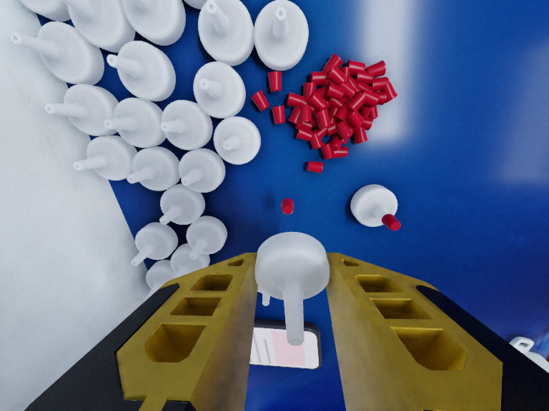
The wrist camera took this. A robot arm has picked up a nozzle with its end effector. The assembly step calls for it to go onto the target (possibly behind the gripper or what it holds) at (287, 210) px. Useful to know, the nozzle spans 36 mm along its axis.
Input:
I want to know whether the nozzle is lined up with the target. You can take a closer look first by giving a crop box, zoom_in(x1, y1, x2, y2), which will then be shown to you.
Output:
zoom_in(230, 170, 400, 340)
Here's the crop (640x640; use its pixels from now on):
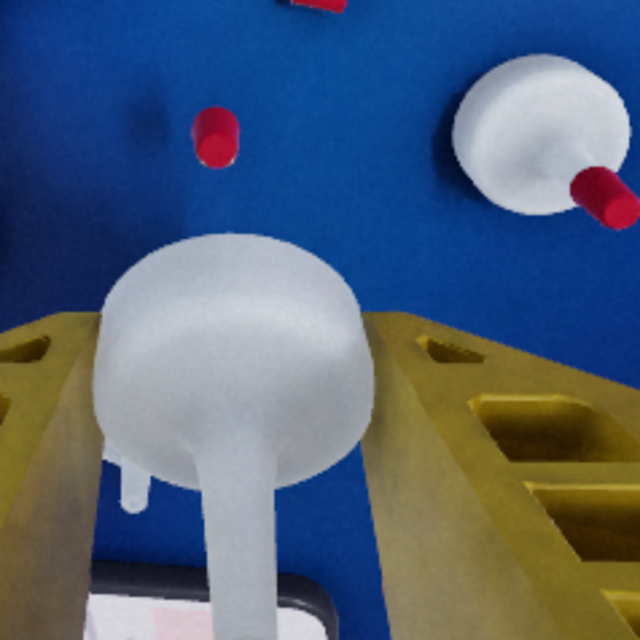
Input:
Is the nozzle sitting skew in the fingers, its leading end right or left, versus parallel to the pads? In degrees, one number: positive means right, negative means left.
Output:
-1
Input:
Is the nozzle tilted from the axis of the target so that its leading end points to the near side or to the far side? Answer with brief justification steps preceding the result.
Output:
If it were straight, the nozzle would be seen about 36° from end-on
It's seen about 45° from end-on
Its back end leans 45 - 36 = 9° to the far side, so its leading end points to the near side
=> Near side
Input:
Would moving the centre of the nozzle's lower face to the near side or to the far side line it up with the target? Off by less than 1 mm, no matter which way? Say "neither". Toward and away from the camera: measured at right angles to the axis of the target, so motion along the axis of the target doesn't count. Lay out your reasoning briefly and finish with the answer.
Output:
Leading end at (229, 335), target at (216, 151)
Gap along the axis ≈ 39.1 mm
Pushed straight on, it lands at (219, 194)
Its miss has a component of 43.3 px to the far side
Scale that way ≈ 5.44 px/mm
Offset = 43.3 / 5.44 = 8.0 mm
=> Near side
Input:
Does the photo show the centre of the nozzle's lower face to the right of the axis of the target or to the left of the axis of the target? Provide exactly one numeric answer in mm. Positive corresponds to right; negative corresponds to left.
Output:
0.0
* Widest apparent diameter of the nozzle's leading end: 262 px
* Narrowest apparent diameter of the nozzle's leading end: 191 px
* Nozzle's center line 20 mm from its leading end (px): (237, 480)
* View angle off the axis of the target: 23°
